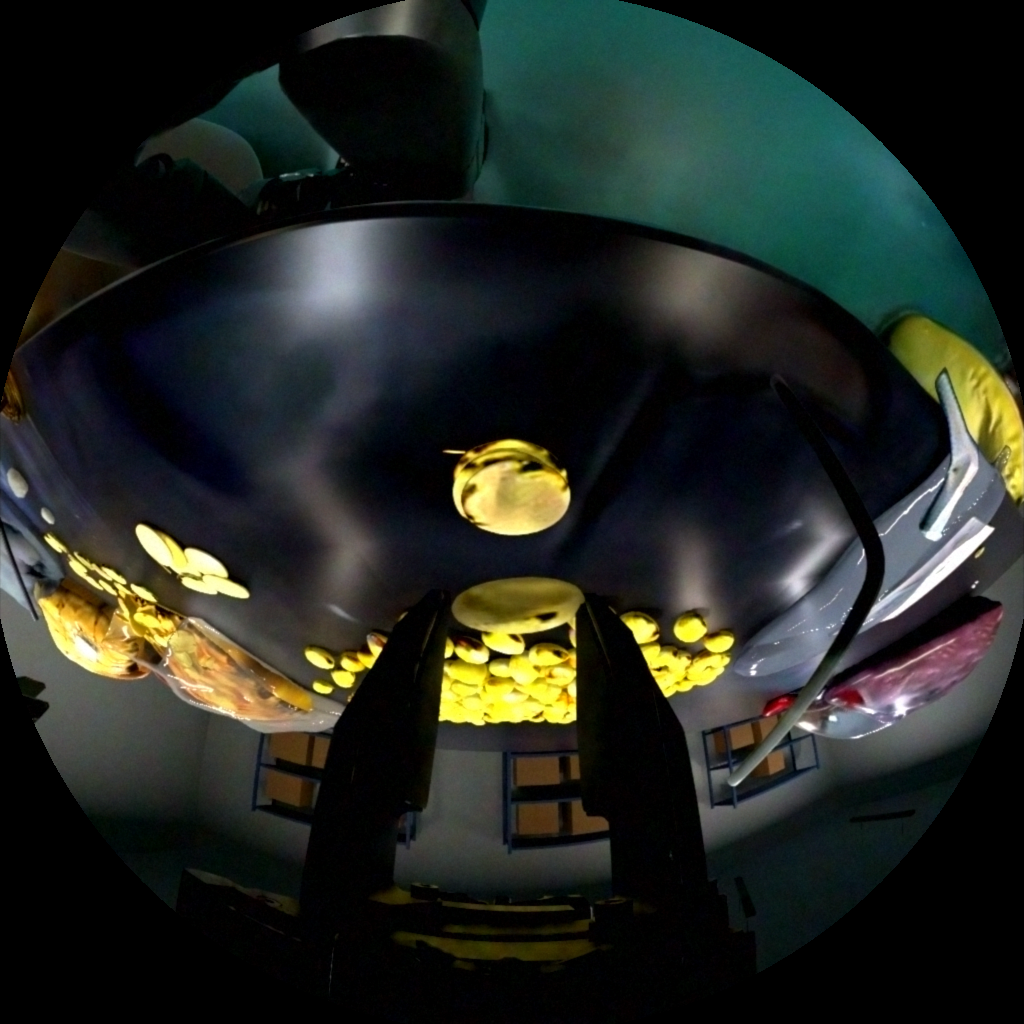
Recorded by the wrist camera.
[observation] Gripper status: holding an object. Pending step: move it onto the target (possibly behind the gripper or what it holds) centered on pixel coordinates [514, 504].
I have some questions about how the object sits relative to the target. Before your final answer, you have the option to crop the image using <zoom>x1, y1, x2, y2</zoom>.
<zoom>390, 440, 650, 700</zoom>
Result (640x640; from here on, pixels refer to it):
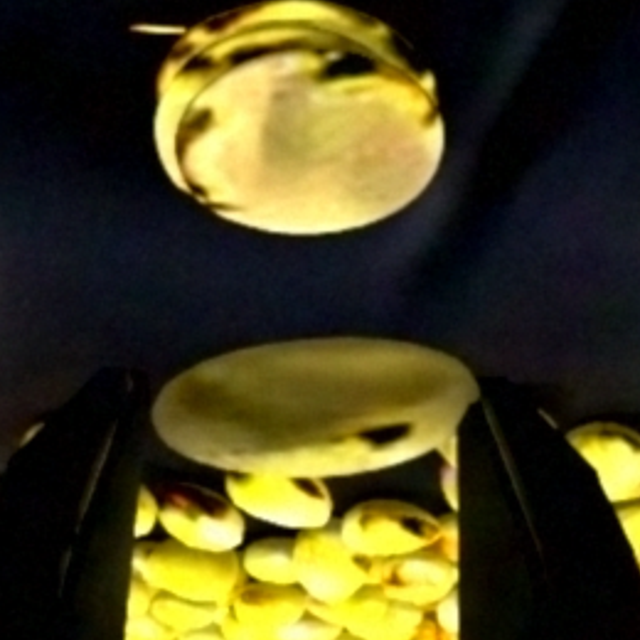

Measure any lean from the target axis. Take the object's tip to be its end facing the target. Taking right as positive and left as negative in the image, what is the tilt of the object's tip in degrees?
-3°

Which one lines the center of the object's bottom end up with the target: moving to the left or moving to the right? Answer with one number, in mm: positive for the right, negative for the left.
-0.4

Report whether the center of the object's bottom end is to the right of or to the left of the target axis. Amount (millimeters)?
0.4 mm right

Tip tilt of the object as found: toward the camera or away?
As found, the tip is tilted 4° toward the camera.

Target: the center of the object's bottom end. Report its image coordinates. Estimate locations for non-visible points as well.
[315, 400]

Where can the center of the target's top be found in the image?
[307, 157]

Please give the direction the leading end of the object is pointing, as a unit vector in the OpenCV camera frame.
[-0.06, -0.80, 0.60]

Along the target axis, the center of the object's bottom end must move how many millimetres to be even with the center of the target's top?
33.4 mm

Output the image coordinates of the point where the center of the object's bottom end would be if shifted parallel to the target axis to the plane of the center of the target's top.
[309, 155]
